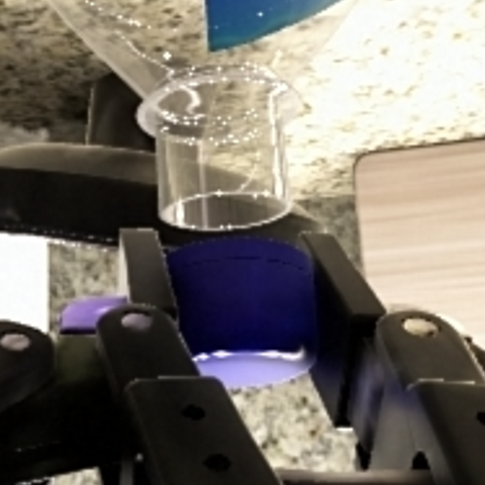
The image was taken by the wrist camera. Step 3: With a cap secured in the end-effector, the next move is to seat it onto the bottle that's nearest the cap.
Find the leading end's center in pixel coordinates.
(230, 269)
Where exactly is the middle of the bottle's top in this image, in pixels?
(224, 211)
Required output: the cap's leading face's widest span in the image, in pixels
160 px
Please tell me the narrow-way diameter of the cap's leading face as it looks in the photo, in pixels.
59 px
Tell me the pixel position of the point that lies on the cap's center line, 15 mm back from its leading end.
(235, 344)
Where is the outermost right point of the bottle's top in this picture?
(292, 206)
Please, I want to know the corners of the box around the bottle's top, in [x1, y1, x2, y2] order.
[159, 189, 292, 229]
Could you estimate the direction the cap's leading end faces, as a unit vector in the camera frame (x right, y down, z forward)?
[0.02, -0.90, 0.44]
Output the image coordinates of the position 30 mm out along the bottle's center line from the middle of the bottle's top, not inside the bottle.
(236, 367)
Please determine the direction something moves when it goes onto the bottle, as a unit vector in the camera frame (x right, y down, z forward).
[-0.01, -0.95, 0.30]
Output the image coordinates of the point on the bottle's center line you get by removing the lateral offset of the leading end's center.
(228, 267)
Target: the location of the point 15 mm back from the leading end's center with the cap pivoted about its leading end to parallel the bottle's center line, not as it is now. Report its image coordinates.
(236, 347)
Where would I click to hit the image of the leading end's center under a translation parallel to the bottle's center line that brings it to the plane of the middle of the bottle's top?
(226, 213)
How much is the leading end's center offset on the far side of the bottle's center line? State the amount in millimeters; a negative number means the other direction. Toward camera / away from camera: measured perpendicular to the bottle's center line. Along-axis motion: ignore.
+1.7
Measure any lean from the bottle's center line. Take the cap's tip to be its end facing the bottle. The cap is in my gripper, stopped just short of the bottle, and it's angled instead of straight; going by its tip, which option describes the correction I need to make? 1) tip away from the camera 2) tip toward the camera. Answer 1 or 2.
2
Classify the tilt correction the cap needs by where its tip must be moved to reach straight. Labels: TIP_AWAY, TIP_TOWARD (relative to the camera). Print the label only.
TIP_TOWARD
